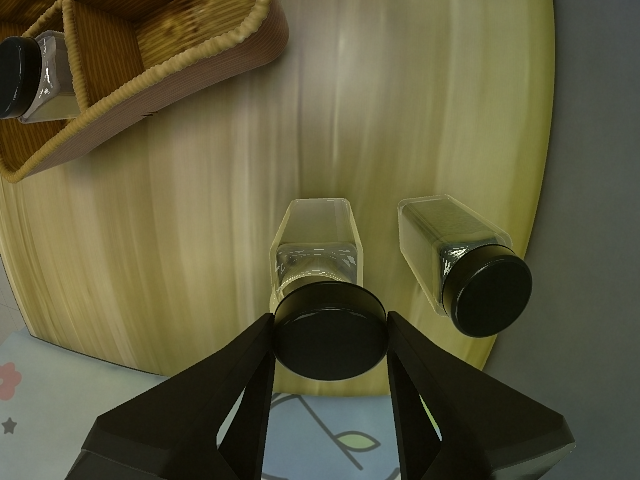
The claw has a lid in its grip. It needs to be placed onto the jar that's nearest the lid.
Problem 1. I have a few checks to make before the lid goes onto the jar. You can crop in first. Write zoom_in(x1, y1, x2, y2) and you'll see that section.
zoom_in(200, 220, 420, 440)
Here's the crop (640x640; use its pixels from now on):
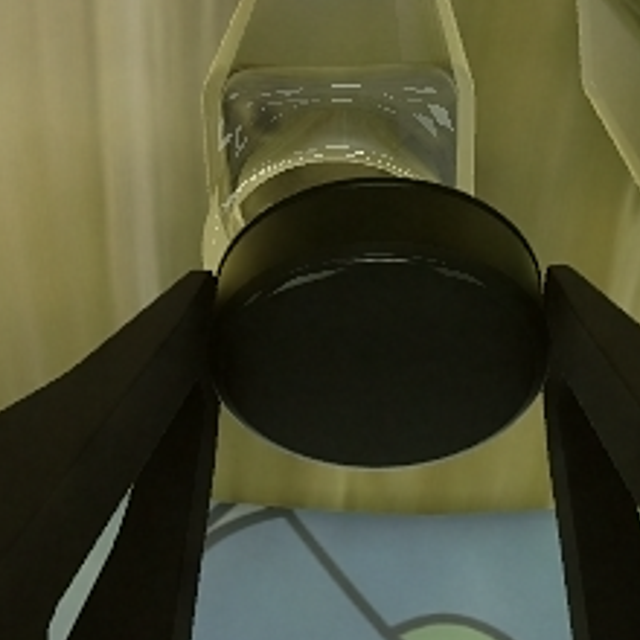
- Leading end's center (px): x=378, y=303
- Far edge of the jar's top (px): x=336, y=367
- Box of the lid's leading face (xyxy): [214, 174, 541, 402]
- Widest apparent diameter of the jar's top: 274 px
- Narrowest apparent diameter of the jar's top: 222 px
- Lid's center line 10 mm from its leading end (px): x=379, y=359
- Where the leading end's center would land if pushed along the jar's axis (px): x=378, y=277
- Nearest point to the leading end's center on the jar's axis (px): x=335, y=290
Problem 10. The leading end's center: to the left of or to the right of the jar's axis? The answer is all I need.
Right
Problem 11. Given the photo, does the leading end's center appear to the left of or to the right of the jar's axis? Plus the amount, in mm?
Right, 5.7 mm
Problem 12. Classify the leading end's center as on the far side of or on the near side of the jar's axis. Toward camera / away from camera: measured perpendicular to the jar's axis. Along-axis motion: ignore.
Far side
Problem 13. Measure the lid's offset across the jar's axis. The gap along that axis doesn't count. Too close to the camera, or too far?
Too far.
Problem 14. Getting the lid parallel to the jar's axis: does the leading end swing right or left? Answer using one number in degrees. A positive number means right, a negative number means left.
0
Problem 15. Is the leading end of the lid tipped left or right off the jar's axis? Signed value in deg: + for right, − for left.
0
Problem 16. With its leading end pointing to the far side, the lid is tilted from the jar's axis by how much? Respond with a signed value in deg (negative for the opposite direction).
-8
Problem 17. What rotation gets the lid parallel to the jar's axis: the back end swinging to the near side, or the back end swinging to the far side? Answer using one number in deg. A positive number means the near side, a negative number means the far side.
8
